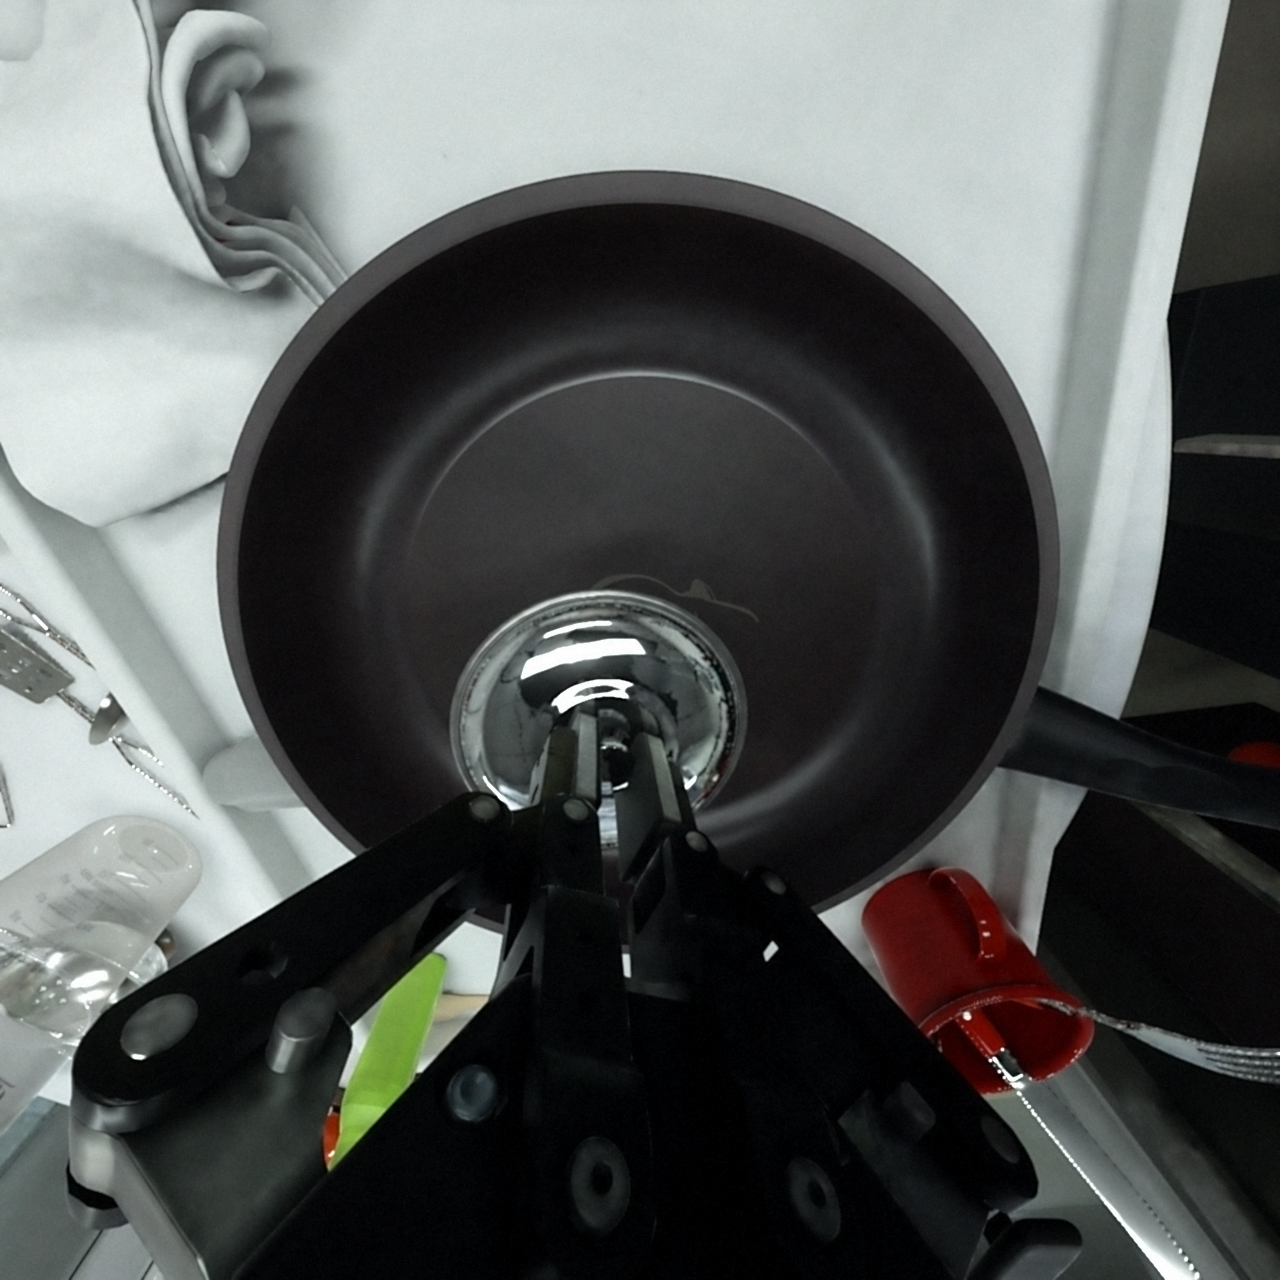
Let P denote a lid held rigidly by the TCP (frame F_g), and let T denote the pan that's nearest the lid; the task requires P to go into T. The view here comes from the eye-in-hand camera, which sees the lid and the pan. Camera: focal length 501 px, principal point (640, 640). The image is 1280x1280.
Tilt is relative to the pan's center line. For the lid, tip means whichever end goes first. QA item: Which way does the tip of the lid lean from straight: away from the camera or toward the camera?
The tip leans 4° away from the camera.
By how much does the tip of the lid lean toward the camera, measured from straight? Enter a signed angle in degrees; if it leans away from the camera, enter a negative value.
-4°
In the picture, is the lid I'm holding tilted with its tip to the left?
Yes
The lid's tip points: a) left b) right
a
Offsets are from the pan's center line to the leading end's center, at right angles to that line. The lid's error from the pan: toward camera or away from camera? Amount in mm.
Toward camera, 3 mm.
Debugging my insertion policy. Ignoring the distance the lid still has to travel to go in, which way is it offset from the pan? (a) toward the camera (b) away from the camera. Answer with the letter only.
a
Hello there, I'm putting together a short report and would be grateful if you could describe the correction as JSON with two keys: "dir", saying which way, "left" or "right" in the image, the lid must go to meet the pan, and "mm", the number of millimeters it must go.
{"dir": "right", "mm": 14}
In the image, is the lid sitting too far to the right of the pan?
No
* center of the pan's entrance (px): (644, 686)
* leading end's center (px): (603, 730)
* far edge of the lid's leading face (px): (603, 848)
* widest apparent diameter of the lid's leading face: 296 px
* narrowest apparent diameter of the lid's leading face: 259 px
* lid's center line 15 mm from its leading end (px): (606, 755)
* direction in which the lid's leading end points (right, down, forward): [-0.12, -0.33, 0.93]
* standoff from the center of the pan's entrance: 35 mm
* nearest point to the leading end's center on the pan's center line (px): (646, 738)
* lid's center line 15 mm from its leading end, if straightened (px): (601, 758)
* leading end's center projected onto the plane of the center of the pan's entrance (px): (608, 679)
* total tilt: 7°
